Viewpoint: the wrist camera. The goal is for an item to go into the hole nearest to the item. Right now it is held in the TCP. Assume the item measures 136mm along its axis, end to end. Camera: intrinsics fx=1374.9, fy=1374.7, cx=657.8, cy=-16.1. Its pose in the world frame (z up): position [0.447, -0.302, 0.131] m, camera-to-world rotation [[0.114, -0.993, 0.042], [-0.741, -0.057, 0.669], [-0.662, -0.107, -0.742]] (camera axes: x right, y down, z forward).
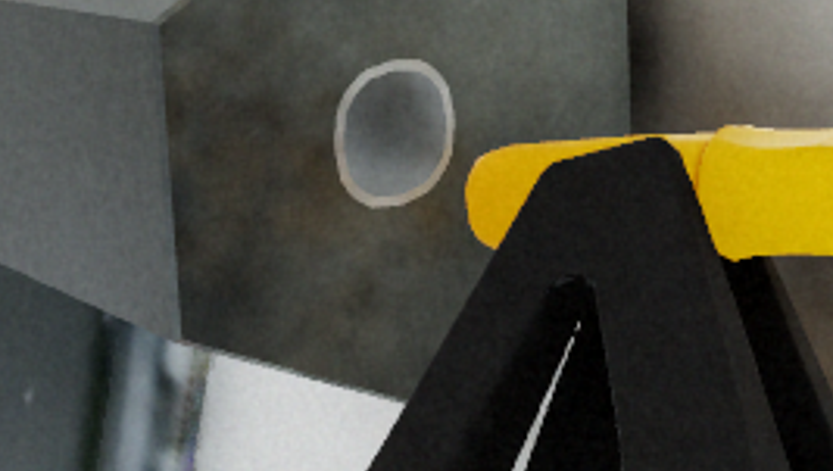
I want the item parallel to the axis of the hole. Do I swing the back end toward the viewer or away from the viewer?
toward
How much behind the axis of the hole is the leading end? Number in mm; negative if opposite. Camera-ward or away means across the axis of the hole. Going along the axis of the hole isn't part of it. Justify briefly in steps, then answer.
Leading end at [491, 198], hole at [396, 133]
Gap along the axis ≈ 6.7 mm
Pushed straight in, it lands at [451, 188]
Its miss has a component of 66.4 px away from the viewer
Scale that way ≈ 7.12 px/mm
Offset = 66.4 / 7.12 = 9.3 mm
So: 9.3
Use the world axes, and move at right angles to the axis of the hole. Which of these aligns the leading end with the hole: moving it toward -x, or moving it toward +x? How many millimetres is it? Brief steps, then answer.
Move toward the bottom of the picture ≈ -4.5 mm, along [-0.99, 0.00, 0.16]
Move away from the viewer ≈ -9.3 mm, along [-0.16, 0.00, -0.99]
x: -4.5 × -0.99 + -9.3 × -0.16 = 5.9 mm
So: +x, 5.9 mm
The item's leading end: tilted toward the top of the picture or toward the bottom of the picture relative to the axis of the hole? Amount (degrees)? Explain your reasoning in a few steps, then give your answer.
Leading end at [491, 198]
30 mm back along its center line: [726, 191]
If it were straight, that would be at [702, 250]
The difference has a component of 62.1 px toward the top of the picture
At about 10.7 px/mm, that's 62.1 / 10.7 = 5.8 mm
Its back end leans asin(5.8 / 30) = 11° that way, so its leading end points toward the bottom of the picture
So: down, 11 deg
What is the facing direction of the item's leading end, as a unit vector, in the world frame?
[-0.18, 0.98, 0.11]
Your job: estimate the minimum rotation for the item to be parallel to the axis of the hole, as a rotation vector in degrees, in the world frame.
[-6, 0, -10]
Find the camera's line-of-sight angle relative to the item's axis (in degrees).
48 deg
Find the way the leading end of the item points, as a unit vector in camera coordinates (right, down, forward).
[-0.82, 0.11, 0.56]
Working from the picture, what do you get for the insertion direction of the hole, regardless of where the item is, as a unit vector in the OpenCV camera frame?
[-0.74, -0.06, 0.67]
